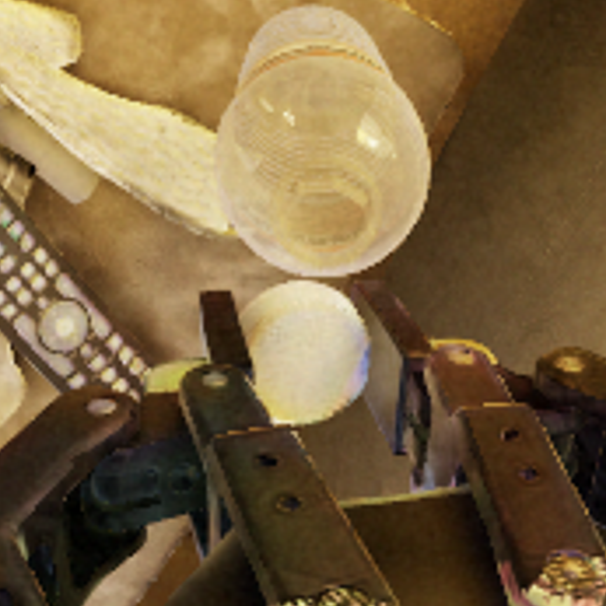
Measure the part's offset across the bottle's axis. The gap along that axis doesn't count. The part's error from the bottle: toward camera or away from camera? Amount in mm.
Away from camera, 11 mm.

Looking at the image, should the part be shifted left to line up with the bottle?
No

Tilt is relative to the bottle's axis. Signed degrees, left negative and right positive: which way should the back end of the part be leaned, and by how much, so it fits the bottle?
-11.6°
